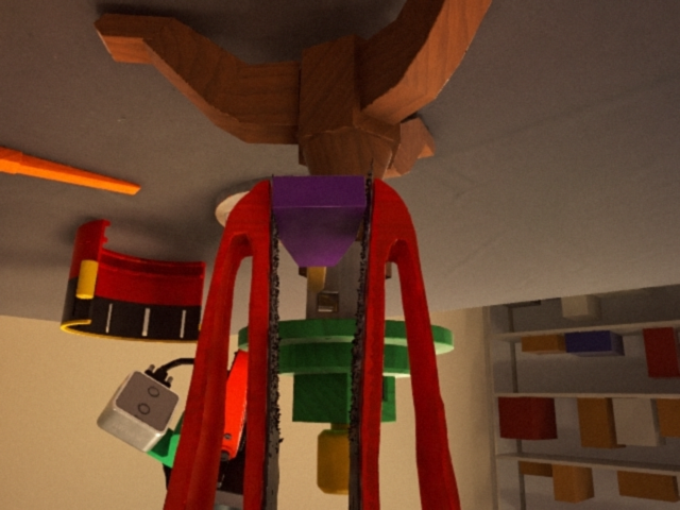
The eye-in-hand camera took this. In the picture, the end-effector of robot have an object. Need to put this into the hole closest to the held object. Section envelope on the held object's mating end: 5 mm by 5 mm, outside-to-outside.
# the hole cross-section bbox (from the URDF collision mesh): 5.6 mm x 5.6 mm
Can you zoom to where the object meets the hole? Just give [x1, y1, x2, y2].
[260, 230, 370, 340]
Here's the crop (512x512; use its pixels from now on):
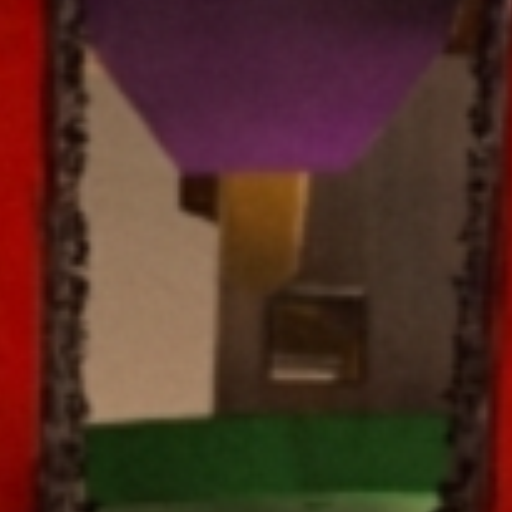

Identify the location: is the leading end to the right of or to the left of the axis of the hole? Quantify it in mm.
3.8 mm left

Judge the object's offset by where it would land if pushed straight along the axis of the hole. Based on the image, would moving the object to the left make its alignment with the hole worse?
Yes

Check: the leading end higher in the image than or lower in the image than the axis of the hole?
Higher
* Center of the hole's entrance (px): [315, 335]
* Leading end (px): [257, 259]
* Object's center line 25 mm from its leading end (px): [261, 163]
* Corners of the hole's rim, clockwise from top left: [271, 290], [360, 293], [358, 381], [268, 378]
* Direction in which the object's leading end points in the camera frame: [-0.05, 0.28, 0.96]
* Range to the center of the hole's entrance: 16.0 cm

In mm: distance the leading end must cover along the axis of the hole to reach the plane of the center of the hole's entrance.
Hard to tell when looking along the axis: probably 0 to 10 mm. A look from the side would help.
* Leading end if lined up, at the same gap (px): [315, 333]
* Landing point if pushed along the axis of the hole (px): [257, 262]
